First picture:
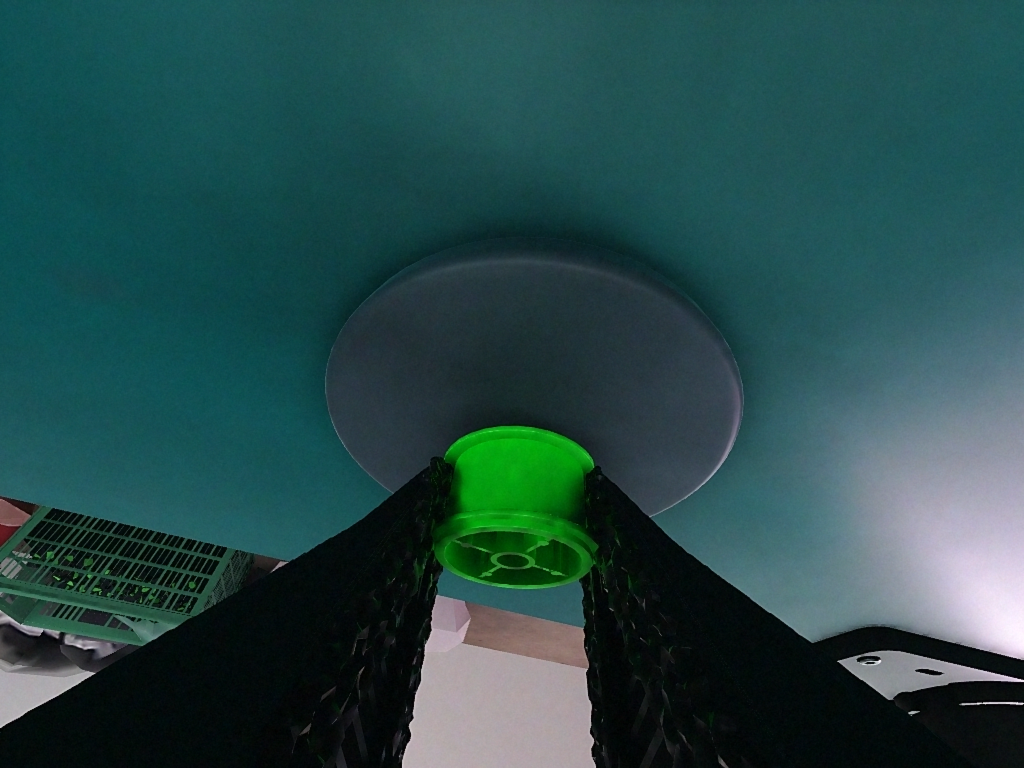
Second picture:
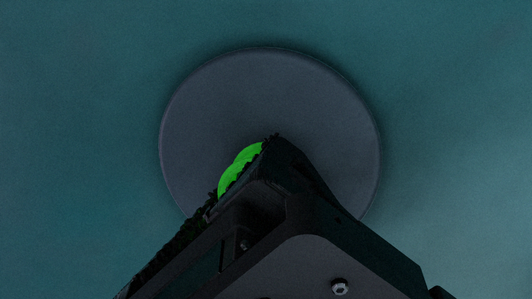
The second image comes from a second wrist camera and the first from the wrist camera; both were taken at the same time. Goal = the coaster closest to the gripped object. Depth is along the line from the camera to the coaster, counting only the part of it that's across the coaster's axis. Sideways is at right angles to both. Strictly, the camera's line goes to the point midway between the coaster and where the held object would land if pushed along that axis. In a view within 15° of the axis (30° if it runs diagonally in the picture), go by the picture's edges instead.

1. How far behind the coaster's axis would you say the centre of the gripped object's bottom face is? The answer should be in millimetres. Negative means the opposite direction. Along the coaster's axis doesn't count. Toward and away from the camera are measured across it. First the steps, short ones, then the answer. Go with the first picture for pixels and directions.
The first picture: leading end at (519, 466), coaster at (526, 447)
The second picture: leading end at (270, 178), coaster at (264, 164)
Let g be the gap along the axis, d the offset away from the first picture's camera, and s the offset to the right in the first picture
s ≈ -1.3 mm
In the first picture it looks 4.3 mm out along the axis: 0.79 g + 0.61 d = 4.3
In the second picture it looks 4.7 mm across the axis (right is positive): -0.94 d - 0.34 s = 4.7
Solving: g = 8.9 mm, d = -4.5 mm
So: -4.5
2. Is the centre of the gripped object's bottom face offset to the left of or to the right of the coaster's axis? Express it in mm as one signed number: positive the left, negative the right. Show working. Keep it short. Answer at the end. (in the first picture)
Leading end at (519, 466), coaster at (526, 447)
Gap along the axis ≈ 9.0 mm
Pushed straight on, it lands at (521, 435)
Its miss has a component of 5.2 px to the left
Scale that way ≈ 4.01 px/mm
Offset = 5.2 / 4.01 = 1.3 mm
So: 1.3
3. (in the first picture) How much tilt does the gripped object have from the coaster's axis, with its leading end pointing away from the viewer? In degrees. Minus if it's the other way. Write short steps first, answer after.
If it were straight, the gripped object would be seen about 55° from end-on
It's seen about 58° from end-on
Its back end leans 58 - 55 = 3° away from the viewer, so its leading end points toward the viewer
So: -3
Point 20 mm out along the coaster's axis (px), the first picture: (521, 520)
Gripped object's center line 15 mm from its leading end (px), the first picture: (515, 528)
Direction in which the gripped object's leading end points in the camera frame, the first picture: [0.07, -0.73, 0.68]
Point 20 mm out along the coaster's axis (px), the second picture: (255, 184)
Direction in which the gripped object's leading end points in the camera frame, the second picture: [0.23, -0.34, 0.91]
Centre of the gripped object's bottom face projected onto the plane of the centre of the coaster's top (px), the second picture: (274, 169)
